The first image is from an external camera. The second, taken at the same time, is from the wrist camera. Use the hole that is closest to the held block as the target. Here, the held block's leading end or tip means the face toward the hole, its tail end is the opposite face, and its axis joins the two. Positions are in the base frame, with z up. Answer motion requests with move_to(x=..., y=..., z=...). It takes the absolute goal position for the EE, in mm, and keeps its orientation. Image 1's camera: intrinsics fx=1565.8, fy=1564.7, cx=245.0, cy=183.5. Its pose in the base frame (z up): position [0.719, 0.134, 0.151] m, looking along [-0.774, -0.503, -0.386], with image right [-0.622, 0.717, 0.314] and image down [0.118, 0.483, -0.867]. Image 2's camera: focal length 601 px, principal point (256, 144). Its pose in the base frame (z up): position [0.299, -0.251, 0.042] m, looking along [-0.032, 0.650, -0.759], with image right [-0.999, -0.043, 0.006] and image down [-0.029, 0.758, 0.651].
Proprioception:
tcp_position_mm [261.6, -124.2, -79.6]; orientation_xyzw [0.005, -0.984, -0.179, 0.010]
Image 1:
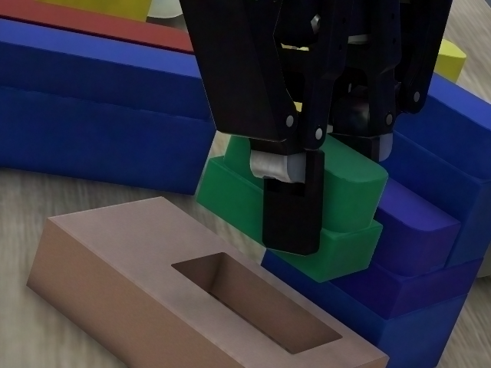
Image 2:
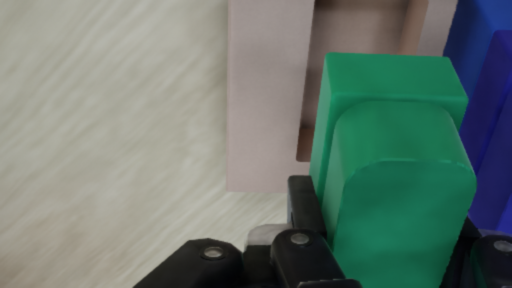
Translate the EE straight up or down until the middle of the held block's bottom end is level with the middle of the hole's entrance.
move_to(x=261.6, y=-124.2, z=-109.2)
